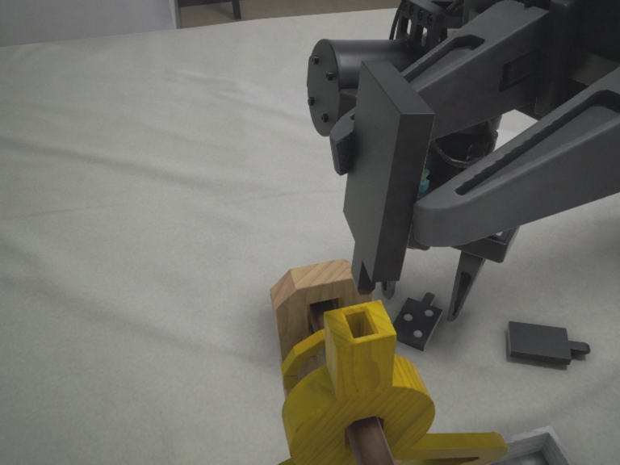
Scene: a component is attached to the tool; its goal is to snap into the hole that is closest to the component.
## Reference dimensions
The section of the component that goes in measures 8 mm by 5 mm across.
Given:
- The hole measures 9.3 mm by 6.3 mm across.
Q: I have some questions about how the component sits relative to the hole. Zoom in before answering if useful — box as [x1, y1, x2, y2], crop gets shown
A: [280, 180, 460, 360]
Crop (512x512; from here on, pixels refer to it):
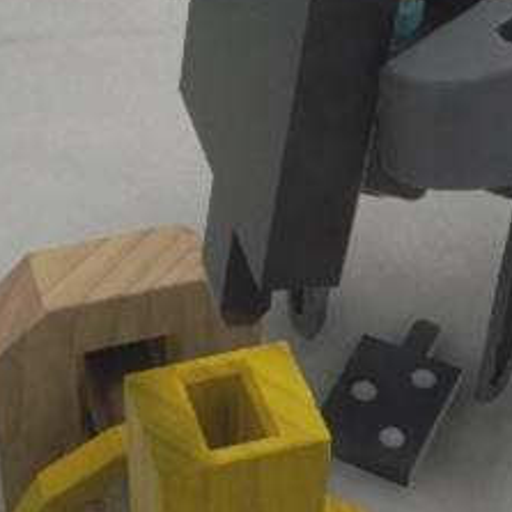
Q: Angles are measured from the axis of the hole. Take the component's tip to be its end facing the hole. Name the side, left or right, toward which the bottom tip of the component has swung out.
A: left
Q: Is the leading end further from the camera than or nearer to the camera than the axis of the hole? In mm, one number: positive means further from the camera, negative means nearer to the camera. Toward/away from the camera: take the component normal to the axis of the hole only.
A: -1.5
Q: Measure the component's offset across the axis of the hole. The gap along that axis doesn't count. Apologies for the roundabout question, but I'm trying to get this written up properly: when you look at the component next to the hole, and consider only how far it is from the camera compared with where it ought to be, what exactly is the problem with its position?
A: It's too close to the camera
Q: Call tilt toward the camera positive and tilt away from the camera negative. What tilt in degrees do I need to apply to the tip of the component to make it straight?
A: -4.5°
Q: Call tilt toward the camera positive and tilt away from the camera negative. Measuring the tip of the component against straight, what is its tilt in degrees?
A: +4.5°
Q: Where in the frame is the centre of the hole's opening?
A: (225, 404)
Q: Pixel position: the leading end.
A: (232, 306)
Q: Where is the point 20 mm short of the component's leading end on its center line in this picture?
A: (260, 136)
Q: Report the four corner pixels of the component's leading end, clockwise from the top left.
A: (203, 284), (242, 281), (261, 330), (220, 333)
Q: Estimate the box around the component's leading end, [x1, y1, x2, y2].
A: [203, 281, 261, 333]
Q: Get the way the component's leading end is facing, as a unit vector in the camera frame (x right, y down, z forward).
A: [-0.07, 0.81, 0.58]
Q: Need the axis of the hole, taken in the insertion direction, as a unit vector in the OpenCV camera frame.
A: [0.05, 0.77, 0.64]
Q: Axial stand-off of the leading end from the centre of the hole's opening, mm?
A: 15.8 mm
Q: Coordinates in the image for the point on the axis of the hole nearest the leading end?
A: (226, 295)
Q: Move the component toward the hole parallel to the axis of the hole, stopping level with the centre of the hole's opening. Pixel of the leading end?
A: (230, 415)
